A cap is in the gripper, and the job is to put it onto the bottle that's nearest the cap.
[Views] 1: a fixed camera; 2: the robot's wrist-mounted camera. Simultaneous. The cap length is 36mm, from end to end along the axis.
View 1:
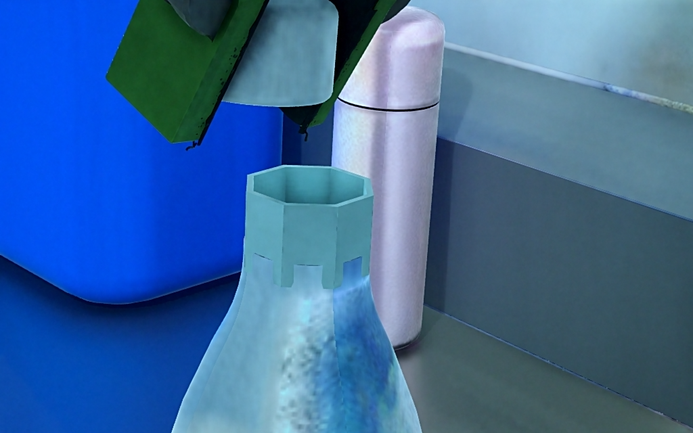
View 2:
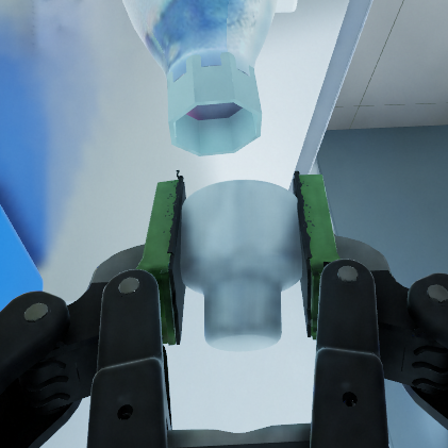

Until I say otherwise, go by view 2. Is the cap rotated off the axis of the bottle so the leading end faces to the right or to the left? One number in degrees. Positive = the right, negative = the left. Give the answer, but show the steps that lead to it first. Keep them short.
Leading end at (241, 206)
30 mm back along its center line: (242, 317)
If it were straight, that would be at (255, 315)
The difference has a component of 12.3 px to the left
At about 3.97 px/mm, that's 12.3 / 3.97 = 3.1 mm
Its tail end leans asin(3.1 / 30) = 6° that way, so its leading end points to the right
Answer: 6

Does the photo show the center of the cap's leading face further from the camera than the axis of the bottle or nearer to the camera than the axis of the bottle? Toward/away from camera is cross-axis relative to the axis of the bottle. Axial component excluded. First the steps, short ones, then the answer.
View 2: leading end at (241, 206), bottle at (216, 129)
View 1: leading end at (251, 92), bottle at (309, 184)
Let g be the gap along the axis, d the offset away from view 2's camera, and s the offset to the right in view 2
s ≈ 4.7 mm
In view 2 it looks 23.1 mm out along the axis: 0.81 g + 0.59 d - 0.01 s = 23.1
In view 1 it looks -13.5 mm across the axis (right is positive): -0.77 d - 0.64 s = -13.5
Solving: g = 18.7 mm, d = 13.6 mm
Answer: Further

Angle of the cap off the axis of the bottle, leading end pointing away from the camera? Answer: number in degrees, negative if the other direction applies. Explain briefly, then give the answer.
If it were straight, the cap would be seen about 63° from end-on
It's seen about 64° from end-on
Its tail end leans 64 - 63 = 1° further from the camera, so its leading end points nearer to the camera
Answer: -1

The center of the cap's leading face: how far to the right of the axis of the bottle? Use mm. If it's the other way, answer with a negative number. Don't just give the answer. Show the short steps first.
Leading end at (241, 206), bottle at (216, 129)
Gap along the axis ≈ 18.8 mm
Pushed straight on, it lands at (234, 152)
Its miss has a component of 15.4 px to the right
Scale that way ≈ 3.25 px/mm
Offset = 15.4 / 3.25 = 4.7 mm
Answer: 4.7
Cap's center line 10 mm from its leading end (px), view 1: (255, 45)
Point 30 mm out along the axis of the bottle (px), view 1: (316, 49)
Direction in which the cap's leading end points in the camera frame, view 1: [-0.10, 0.96, 0.26]
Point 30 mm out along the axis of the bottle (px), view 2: (225, 224)
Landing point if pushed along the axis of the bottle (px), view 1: (249, 174)
